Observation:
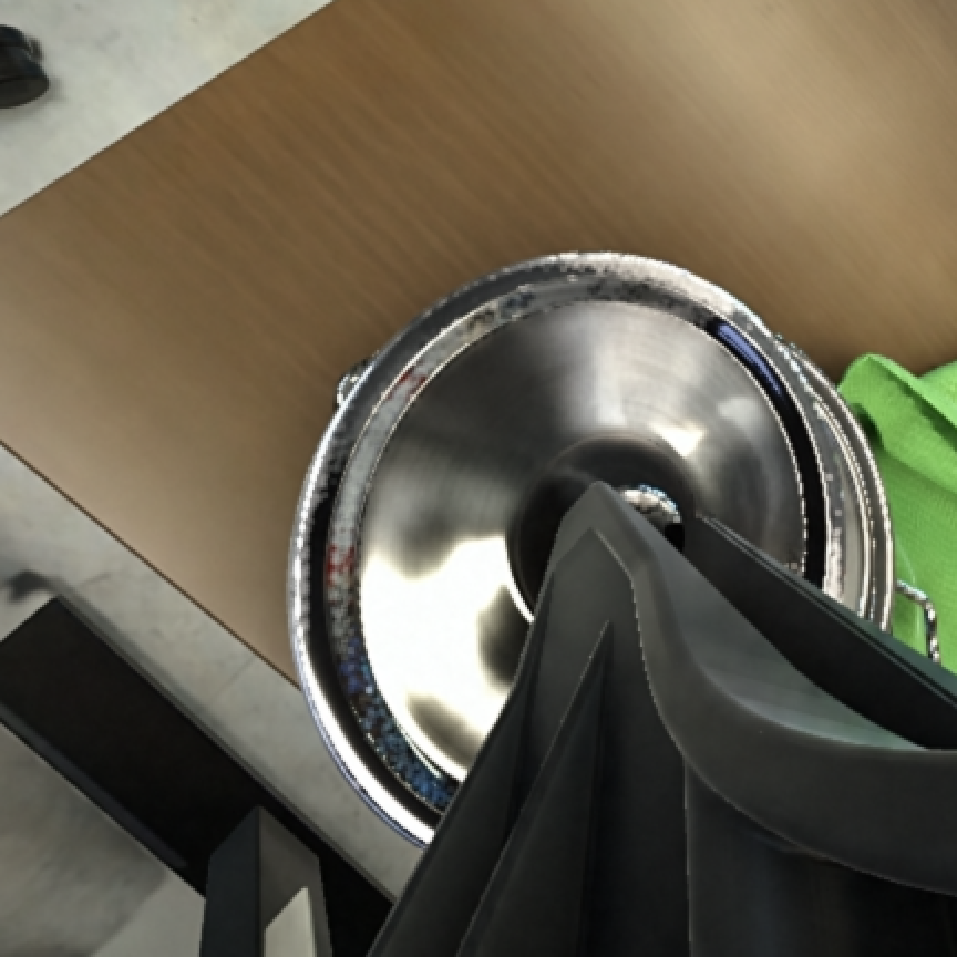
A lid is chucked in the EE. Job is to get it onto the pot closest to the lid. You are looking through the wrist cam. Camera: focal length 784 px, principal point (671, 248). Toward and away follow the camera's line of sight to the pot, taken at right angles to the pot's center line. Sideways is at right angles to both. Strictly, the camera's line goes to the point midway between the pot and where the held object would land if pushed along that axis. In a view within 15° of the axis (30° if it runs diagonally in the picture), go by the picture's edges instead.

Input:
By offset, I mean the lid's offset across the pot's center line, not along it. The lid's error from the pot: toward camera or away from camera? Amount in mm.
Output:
Toward camera, 24 mm.
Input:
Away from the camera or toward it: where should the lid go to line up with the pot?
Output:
Away from it
